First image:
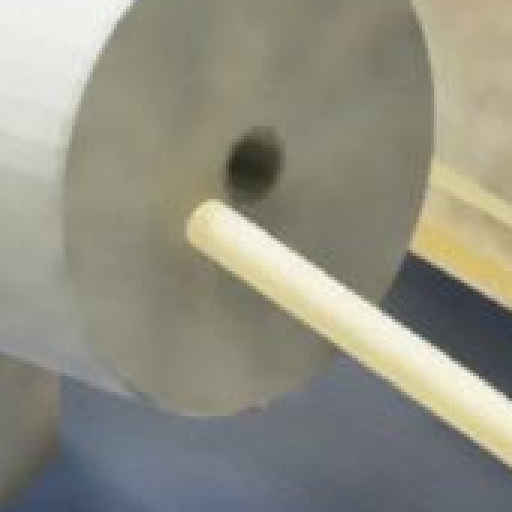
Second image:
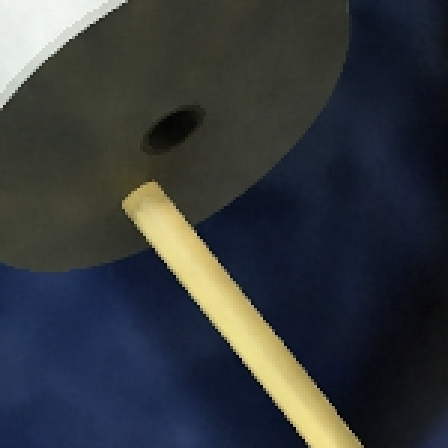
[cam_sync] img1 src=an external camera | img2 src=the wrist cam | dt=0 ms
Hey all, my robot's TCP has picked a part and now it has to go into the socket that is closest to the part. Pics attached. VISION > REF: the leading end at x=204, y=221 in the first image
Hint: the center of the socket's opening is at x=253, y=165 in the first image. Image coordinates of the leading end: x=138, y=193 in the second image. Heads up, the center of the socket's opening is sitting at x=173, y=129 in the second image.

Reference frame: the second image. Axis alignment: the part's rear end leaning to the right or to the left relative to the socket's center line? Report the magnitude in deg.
Right, 4°
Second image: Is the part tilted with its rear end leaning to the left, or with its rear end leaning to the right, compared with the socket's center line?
Right
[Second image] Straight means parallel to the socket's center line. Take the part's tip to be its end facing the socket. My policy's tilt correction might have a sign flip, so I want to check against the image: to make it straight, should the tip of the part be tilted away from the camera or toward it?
The tip should be tilted away from the camera.
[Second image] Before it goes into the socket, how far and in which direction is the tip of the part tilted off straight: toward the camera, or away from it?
15° toward the camera
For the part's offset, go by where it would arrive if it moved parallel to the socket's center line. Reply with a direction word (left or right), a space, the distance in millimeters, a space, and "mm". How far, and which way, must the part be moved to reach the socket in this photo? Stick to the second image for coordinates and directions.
right 6 mm
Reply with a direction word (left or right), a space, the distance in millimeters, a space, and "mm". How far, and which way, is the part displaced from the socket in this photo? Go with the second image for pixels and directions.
left 6 mm
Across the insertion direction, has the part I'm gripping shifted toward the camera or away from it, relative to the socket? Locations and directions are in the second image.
It has shifted away from the camera.
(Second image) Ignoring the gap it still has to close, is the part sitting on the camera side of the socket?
No
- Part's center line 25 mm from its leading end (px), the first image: x=434, y=376
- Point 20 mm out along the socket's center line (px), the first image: x=438, y=219
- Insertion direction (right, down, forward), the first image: [-0.63, -0.21, 0.75]
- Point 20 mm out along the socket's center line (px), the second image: x=295, y=297
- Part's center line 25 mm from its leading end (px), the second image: x=307, y=403
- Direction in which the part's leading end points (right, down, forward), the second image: [-0.64, -0.77, 0.07]
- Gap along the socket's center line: 1 mm
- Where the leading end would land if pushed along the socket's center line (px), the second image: x=131, y=183
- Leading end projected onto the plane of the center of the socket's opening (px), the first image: x=192, y=218
